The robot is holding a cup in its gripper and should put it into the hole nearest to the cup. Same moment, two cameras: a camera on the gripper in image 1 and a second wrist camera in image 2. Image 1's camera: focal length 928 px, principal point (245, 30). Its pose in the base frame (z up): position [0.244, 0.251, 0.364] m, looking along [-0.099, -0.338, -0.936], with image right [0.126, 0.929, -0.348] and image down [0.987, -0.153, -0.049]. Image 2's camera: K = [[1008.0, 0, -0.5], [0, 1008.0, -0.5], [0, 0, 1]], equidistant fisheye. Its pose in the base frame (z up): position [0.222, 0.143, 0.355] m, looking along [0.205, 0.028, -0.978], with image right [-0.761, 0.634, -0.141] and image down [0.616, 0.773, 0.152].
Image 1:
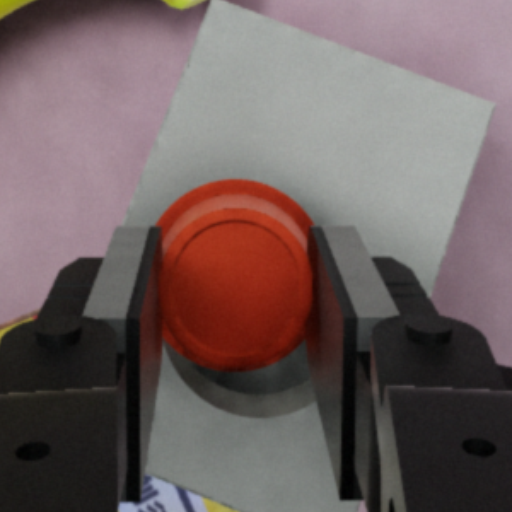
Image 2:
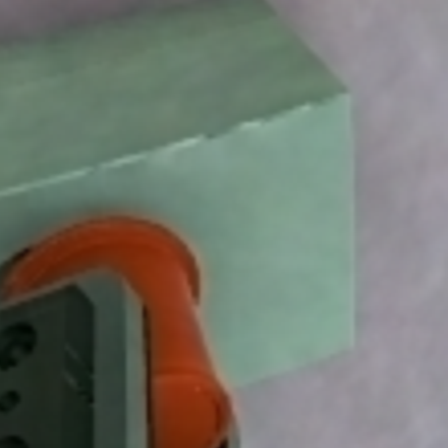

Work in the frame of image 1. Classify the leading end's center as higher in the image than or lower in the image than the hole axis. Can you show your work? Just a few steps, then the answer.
Leading end at (234, 273), hole at (260, 311)
Gap along the axis ≈ 3.4 mm
Pushed straight in, it lands at (235, 271)
Its miss has a component of 39.9 px toward the top of the picture
Scale that way ≈ 6.05 px/mm
Offset = 39.9 / 6.05 = 6.6 mm
=> Higher
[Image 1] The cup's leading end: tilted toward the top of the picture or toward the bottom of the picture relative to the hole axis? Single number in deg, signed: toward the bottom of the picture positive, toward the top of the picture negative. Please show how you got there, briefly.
Leading end at (234, 273)
20 mm back along its center line: (235, 282)
If it were straight, that would be at (234, 286)
The difference has a component of 3.8 px toward the top of the picture
At about 7.05 px/mm, that's 3.8 / 7.05 = 0.5 mm
Its rear end leans asin(0.5 / 20) = 1° that way, so its leading end points toward the bottom of the picture
=> 1
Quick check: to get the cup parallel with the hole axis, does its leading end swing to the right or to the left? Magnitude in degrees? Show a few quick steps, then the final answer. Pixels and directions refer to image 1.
Leading end at (234, 273)
20 mm back along its center line: (235, 282)
If it were straight, that would be at (234, 286)
The difference has a component of 1.0 px to the right
At about 6.84 px/mm, that's 1.0 / 6.84 = 0.1 mm
Its rear end leans asin(0.1 / 20) = 0° that way
=> 0 degrees
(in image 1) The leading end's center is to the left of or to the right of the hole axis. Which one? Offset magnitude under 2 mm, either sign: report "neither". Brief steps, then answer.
Leading end at (234, 273), hole at (260, 311)
Gap along the axis ≈ 3.4 mm
Pushed straight in, it lands at (235, 271)
Its miss has a component of 25.5 px to the left
Scale that way ≈ 5.86 px/mm
Offset = 25.5 / 5.86 = 4.4 mm
=> Left
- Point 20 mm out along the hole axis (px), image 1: (263, 329)
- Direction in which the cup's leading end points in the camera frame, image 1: [-0.02, 0.19, 0.98]
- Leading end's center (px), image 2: (98, 299)
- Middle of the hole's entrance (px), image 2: (70, 323)
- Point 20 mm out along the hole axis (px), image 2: (99, 414)
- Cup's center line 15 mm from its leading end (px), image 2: (125, 366)
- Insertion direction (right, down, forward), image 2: [-0.15, -0.39, 0.91]
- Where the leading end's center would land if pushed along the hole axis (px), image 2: (93, 286)
